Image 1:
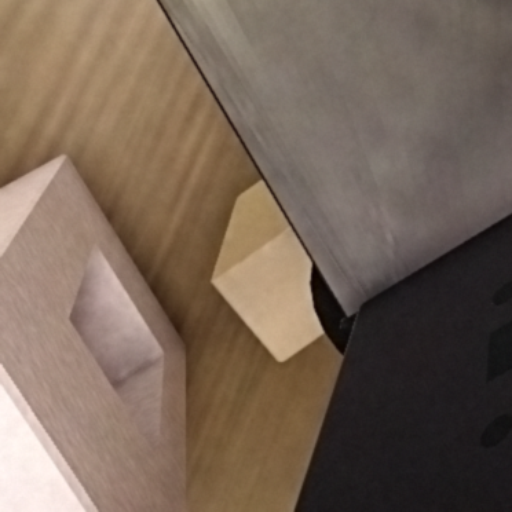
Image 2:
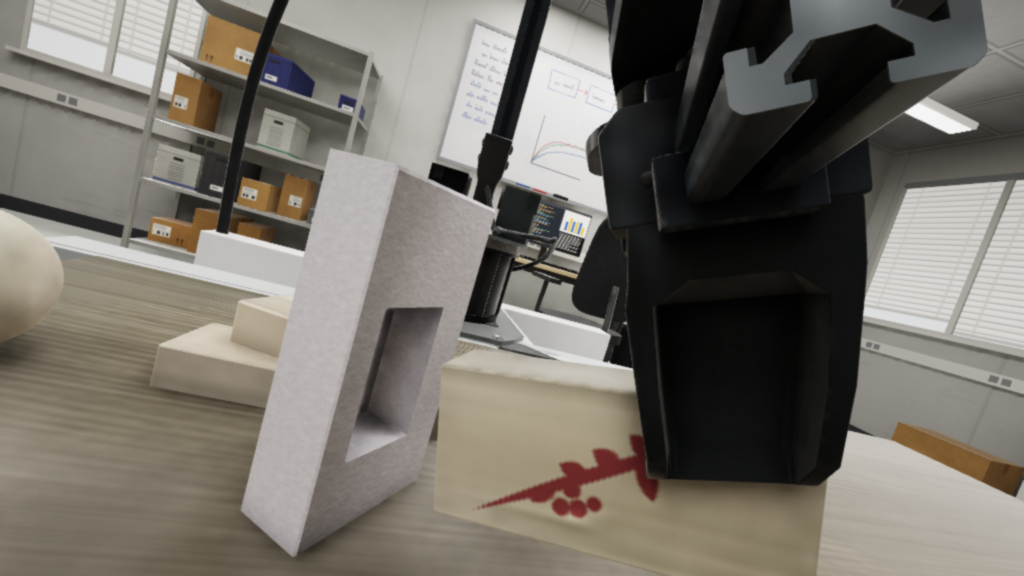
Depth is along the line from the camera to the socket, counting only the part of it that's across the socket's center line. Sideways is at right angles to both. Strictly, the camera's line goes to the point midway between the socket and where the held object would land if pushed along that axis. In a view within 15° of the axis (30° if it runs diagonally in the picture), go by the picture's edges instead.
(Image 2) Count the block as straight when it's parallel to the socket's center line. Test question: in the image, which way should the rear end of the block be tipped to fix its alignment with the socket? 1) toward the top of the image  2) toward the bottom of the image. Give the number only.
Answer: 2
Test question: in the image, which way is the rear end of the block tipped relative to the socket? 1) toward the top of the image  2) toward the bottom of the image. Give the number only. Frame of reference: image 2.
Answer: 1
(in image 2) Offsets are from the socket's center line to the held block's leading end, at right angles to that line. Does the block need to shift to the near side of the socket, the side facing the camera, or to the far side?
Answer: far
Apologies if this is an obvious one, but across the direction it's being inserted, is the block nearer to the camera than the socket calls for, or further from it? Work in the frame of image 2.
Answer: nearer
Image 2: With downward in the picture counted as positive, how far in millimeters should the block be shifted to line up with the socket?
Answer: -2.9 mm
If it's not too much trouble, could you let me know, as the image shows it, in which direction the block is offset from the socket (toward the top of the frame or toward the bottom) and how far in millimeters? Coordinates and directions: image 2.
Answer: Toward the bottom of the frame, 2.9 mm
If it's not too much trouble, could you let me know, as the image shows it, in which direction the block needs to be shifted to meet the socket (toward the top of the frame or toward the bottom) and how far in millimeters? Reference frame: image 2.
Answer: Toward the top of the frame, 2.9 mm
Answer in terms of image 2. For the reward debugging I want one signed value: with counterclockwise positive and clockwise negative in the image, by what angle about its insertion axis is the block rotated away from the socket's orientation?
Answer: 3°
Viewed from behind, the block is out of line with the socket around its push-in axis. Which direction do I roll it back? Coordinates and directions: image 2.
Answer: Clockwise
